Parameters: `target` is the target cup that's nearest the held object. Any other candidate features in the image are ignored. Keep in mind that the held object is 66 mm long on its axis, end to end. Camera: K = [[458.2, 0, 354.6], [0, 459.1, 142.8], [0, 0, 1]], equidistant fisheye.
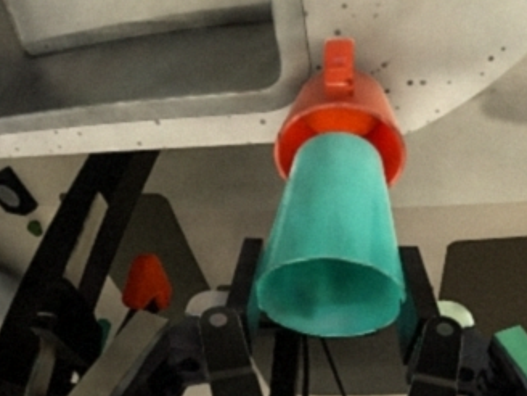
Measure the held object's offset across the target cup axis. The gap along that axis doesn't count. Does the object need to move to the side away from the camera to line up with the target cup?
Yes
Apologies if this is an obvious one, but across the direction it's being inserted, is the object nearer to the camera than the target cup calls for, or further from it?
nearer
